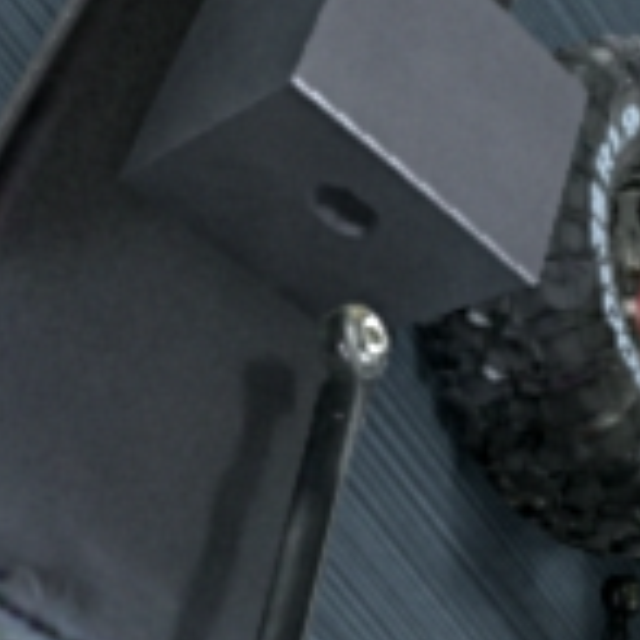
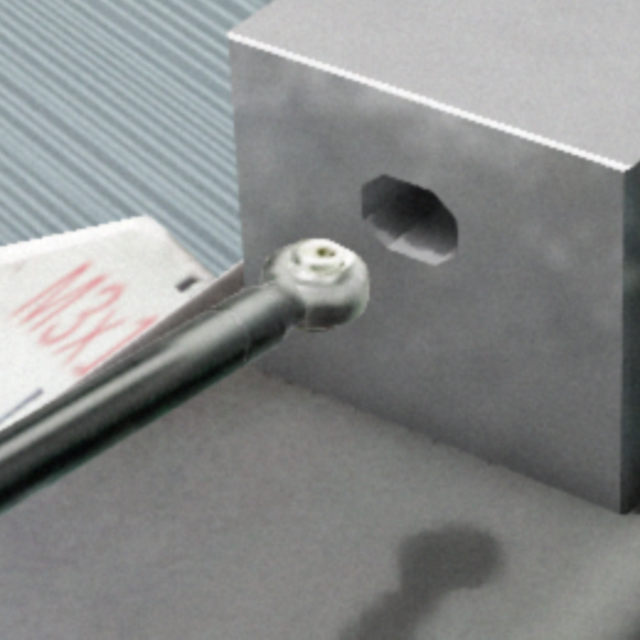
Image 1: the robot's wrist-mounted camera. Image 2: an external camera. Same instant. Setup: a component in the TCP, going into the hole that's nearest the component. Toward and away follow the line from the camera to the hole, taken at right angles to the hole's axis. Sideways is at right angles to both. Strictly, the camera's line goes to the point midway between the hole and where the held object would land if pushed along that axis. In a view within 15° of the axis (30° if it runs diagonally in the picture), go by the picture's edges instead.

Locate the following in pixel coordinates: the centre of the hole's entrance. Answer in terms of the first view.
(343, 211)

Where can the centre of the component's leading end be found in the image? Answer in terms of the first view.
(359, 314)

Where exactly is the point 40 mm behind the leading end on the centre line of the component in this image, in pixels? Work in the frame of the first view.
(295, 588)

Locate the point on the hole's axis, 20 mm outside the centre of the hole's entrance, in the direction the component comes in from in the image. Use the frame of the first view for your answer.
(298, 331)

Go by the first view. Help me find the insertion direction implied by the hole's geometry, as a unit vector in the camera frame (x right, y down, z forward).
[0.29, -0.87, 0.39]

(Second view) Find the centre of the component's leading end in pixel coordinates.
(346, 266)

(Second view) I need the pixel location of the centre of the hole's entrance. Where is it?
(409, 219)

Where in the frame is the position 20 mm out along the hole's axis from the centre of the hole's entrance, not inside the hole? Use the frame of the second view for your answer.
(282, 320)

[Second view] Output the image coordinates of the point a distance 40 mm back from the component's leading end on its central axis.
(52, 444)

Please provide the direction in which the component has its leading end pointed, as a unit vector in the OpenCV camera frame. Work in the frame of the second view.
[0.55, -0.30, 0.78]

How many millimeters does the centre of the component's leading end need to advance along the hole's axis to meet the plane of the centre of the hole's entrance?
15.8 mm

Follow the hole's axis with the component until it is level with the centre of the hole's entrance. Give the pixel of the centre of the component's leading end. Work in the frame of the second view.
(445, 186)

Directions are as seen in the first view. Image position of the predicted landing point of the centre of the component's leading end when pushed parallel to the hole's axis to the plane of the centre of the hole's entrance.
(392, 218)

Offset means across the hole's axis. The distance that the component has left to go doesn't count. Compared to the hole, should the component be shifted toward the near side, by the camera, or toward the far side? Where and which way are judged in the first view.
Toward the far side, 2.1 mm.

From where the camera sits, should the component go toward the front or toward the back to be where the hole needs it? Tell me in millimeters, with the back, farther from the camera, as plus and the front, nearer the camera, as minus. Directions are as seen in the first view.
+2.1 mm

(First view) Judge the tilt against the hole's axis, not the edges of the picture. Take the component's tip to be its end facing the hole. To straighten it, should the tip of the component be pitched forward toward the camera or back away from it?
The tip should be pitched forward toward the camera.

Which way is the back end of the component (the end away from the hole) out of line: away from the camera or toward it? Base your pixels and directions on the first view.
Toward it
